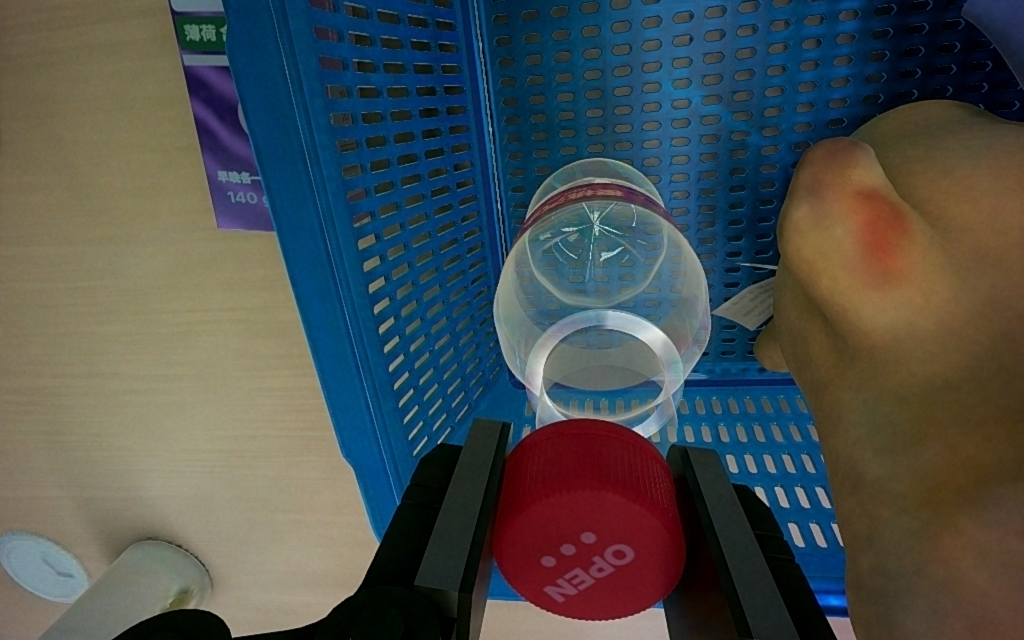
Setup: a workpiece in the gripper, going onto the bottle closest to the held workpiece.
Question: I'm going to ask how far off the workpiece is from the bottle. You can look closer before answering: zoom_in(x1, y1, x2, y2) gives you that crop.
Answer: zoom_in(430, 200, 870, 640)
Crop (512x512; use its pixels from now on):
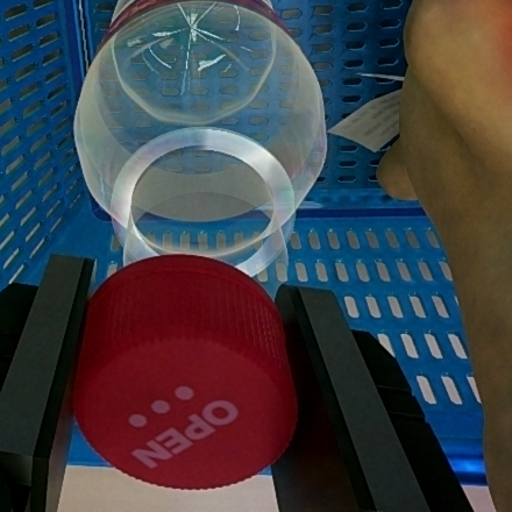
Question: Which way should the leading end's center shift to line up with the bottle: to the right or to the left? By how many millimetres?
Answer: 3.6 mm right
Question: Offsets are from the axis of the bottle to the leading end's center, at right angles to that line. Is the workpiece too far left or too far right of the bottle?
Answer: left
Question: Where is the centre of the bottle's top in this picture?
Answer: (201, 214)
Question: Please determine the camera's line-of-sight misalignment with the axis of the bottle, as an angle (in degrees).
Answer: 30.7
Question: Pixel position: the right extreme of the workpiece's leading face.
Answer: (282, 336)
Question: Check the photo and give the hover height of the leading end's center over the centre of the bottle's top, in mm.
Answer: 22.3
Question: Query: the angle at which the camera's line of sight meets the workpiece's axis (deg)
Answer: 42.7
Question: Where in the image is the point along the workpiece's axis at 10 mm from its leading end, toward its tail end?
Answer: (181, 388)
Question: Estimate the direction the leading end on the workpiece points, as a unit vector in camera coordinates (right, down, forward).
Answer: [0.12, -0.42, 0.90]
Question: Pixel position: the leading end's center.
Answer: (181, 334)
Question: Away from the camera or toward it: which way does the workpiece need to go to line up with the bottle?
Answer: toward
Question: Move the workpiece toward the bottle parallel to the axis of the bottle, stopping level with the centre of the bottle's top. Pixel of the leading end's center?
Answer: (181, 248)
